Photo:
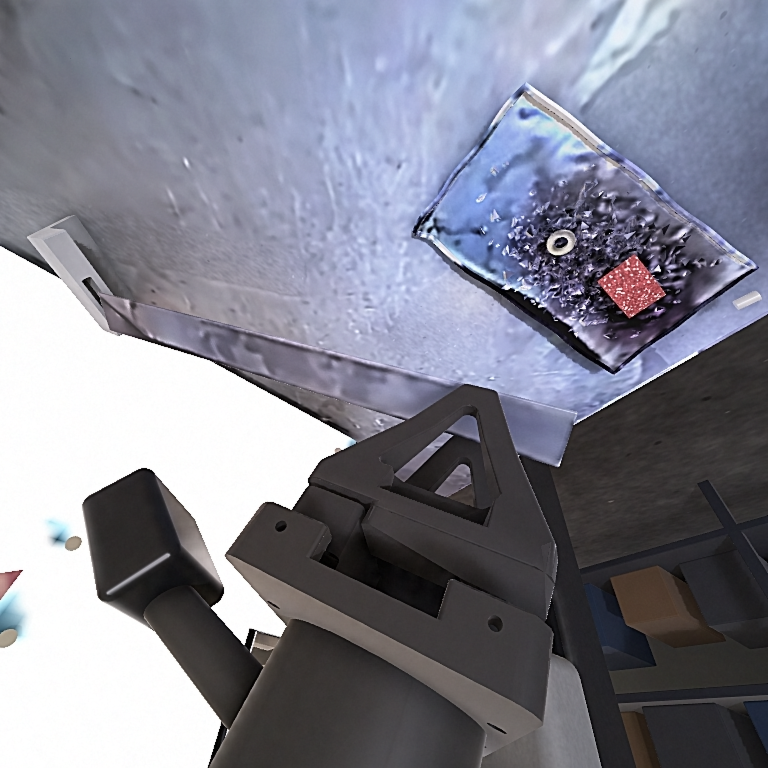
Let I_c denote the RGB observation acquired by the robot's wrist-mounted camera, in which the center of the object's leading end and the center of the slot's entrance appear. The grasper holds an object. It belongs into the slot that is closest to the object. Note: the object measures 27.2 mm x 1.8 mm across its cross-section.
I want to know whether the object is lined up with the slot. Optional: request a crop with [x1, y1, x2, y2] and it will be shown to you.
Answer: [60, 230, 210, 380]
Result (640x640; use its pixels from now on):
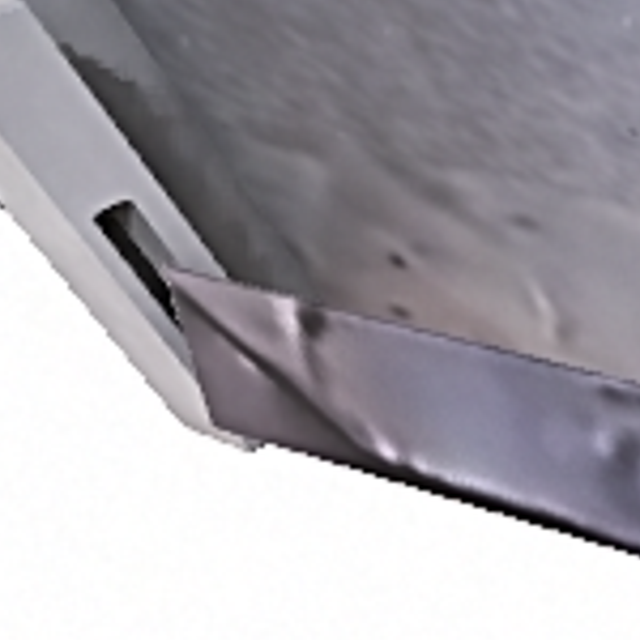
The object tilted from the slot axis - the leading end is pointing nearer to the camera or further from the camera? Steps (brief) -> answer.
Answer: If it were straight, the object would be seen about 22° from end-on
It's seen about 31° from end-on
Its back end leans 31 - 22 = 9° further from the camera, so its leading end points nearer to the camera
Answer: Nearer
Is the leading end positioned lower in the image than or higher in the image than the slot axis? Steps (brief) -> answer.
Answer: Leading end at [192, 348], slot at [177, 294]
Gap along the axis ≈ 10.2 mm
Pushed straight in, it lands at [165, 339]
Its miss has a component of 46.6 px toward the bottom of the picture
Scale that way ≈ 5.99 px/mm
Offset = 46.6 / 5.99 = 7.8 mm
Answer: Lower
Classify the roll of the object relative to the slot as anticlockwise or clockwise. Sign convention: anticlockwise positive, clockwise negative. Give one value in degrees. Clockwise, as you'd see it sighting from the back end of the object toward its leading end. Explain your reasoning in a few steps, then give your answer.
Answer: Across its leading end, its midline runs from [167, 268] to [215, 424]
Matched to the slot, that would run from [141, 278] to [239, 413]
So it's rolled about 19° clockwise
Answer: -19
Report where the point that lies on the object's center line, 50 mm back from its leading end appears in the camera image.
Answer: [396, 405]
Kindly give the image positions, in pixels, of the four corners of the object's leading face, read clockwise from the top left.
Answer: [161, 269], [173, 267], [221, 422], [210, 425]
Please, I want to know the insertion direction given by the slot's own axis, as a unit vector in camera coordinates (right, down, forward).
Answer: [-0.82, -0.25, 0.51]
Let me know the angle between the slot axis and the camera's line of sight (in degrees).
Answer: 21°
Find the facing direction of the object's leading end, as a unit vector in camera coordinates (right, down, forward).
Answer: [-0.90, -0.24, 0.37]
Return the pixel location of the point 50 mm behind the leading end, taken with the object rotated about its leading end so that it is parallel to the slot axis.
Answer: [342, 398]
